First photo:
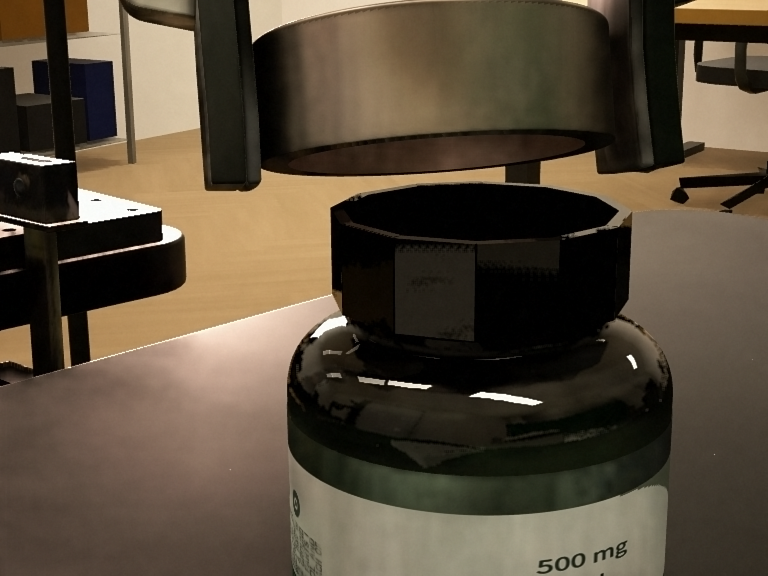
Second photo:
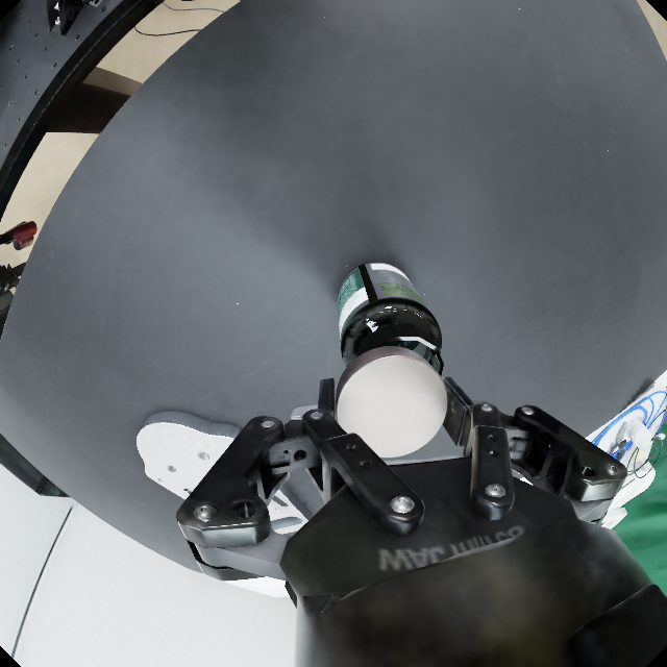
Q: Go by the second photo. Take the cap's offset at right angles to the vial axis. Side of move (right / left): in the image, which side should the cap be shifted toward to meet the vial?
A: Right
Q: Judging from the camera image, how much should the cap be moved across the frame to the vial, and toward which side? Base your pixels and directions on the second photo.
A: 10.2 mm toward the right
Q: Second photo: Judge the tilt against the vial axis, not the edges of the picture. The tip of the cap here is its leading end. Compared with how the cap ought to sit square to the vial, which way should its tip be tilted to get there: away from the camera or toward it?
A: Toward it
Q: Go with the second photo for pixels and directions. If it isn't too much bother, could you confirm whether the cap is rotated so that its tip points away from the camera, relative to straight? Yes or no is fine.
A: Yes
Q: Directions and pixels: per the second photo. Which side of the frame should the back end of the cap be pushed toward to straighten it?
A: Left
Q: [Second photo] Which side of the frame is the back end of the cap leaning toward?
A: Right
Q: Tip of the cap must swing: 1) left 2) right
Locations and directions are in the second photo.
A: 2
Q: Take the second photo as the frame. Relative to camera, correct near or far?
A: Near
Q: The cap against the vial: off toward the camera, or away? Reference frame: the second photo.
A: away
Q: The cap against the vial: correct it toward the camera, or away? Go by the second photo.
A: toward the camera
